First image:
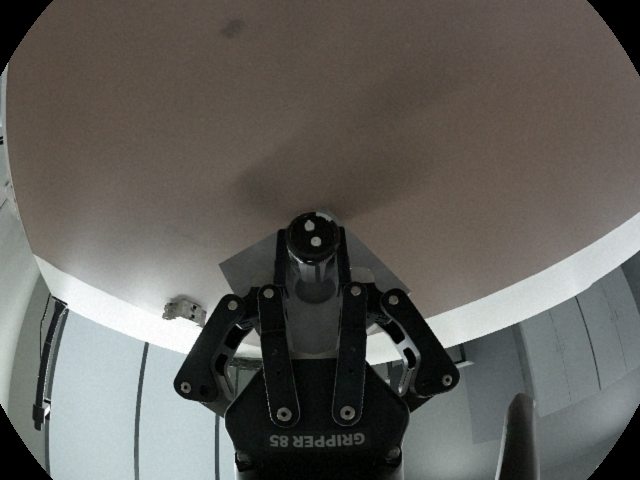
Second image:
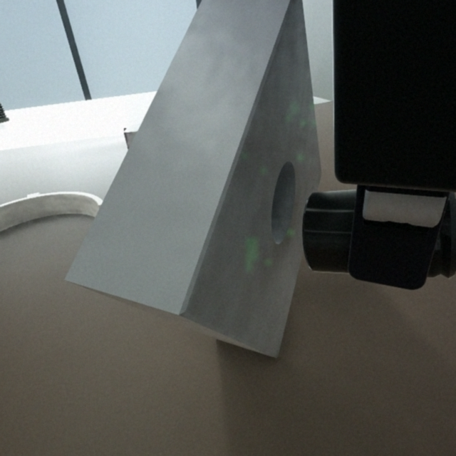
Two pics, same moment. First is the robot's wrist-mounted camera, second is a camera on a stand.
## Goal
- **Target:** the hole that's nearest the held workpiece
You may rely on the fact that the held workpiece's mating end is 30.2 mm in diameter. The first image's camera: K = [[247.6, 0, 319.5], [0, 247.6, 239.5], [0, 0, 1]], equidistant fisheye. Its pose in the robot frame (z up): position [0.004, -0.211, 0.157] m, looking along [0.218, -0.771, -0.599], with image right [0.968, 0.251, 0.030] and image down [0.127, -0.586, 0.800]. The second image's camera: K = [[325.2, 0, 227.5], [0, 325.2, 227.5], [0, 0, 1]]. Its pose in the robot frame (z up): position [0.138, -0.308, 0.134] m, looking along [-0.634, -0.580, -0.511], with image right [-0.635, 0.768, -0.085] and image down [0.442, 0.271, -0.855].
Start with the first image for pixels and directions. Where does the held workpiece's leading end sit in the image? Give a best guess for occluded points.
[313, 262]
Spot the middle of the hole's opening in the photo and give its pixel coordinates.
[314, 284]
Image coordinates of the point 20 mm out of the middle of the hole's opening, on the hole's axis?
[314, 270]
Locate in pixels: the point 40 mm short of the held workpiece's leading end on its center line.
[313, 237]
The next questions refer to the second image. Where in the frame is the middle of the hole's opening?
[284, 203]
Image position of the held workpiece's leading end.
[313, 232]
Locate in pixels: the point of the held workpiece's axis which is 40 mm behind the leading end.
[437, 231]
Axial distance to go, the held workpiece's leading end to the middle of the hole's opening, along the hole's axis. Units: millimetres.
11.2 mm
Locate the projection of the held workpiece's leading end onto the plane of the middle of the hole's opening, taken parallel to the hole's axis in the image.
[284, 227]
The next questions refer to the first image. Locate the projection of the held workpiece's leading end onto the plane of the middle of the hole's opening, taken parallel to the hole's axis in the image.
[314, 270]
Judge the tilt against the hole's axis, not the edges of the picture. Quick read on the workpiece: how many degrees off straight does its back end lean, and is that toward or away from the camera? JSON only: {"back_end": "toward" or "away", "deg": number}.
{"back_end": "toward", "deg": 11}
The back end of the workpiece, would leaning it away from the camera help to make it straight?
Yes
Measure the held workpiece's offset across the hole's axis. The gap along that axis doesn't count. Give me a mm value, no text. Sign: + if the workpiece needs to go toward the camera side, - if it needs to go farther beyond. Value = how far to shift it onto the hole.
11.0
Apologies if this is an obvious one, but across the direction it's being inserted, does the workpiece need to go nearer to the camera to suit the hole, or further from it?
nearer
